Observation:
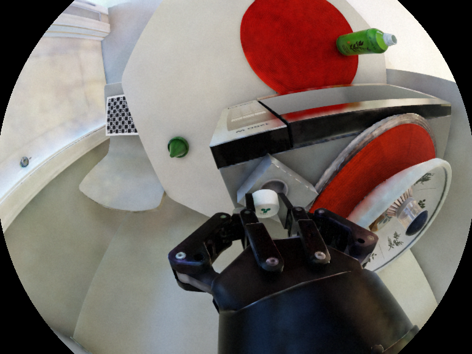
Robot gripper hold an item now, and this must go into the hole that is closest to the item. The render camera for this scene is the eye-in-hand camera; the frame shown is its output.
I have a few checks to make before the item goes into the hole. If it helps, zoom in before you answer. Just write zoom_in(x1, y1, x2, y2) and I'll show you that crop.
zoom_in(210, 140, 310, 240)
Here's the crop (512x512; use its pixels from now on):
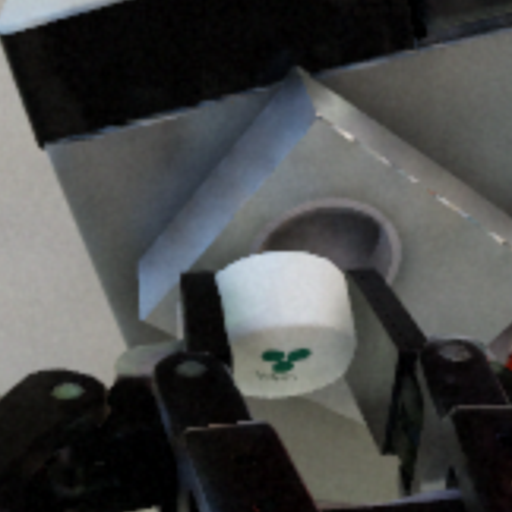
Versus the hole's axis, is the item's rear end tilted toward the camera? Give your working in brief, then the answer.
Leading end at [274, 292]
10 mm back along its center line: [279, 333]
If it were straight, that would be at [281, 324]
The difference has a component of 9.3 px away from the camera
At about 3.65 px/mm, that's 9.3 / 3.65 = 2.5 mm
Its rear end leans asin(2.5 / 10) = 14° that way, so its leading end points toward the camera
=> No
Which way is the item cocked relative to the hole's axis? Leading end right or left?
Right
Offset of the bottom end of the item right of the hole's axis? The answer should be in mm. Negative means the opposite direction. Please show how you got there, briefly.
Leading end at [274, 292], hole at [323, 265]
Gap along the axis ≈ 8.8 mm
Pushed straight in, it lands at [268, 266]
Its miss has a component of 53.8 px left
Scale that way ≈ 4.62 px/mm
Offset = 53.8 / 4.62 = 11.6 mm
=> -11.6
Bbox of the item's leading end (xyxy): [202, 248, 345, 331]
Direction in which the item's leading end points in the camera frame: [-0.01, -0.74, 0.67]
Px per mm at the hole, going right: 4.6
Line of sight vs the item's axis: 56°
